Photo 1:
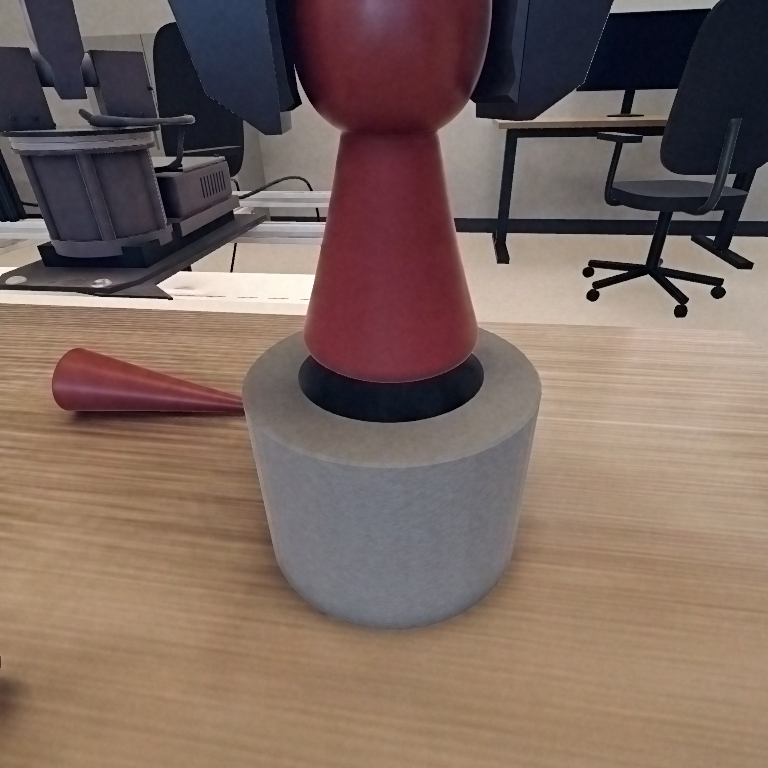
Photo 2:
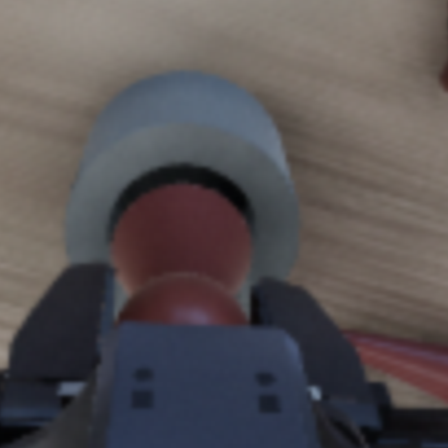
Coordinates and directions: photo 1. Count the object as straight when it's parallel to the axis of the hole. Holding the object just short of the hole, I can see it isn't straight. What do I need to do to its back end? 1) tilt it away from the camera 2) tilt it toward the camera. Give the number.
1
